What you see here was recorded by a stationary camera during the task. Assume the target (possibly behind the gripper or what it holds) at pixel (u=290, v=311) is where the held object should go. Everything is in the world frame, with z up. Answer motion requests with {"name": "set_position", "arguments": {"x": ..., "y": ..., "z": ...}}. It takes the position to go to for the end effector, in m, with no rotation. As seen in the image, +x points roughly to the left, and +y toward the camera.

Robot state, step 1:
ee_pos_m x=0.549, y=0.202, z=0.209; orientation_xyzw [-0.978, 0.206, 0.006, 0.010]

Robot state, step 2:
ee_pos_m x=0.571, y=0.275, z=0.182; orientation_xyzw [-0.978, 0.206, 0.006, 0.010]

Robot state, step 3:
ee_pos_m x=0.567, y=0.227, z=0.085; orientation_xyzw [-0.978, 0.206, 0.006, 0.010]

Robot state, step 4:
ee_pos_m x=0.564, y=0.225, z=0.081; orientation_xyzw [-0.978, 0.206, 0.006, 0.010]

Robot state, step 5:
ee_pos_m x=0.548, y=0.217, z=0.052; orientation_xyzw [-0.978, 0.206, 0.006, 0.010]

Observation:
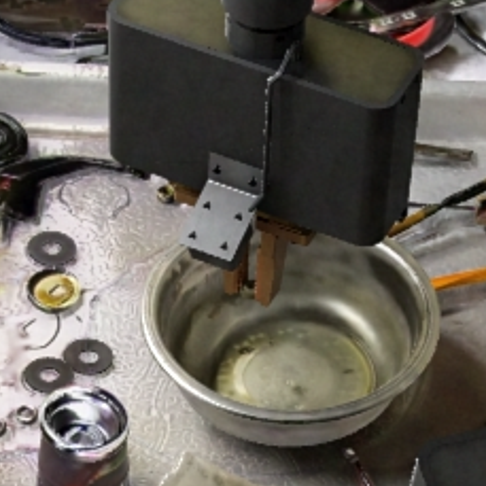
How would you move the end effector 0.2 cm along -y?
{"name": "set_position", "arguments": {"x": 0.548, "y": 0.215, "z": 0.052}}
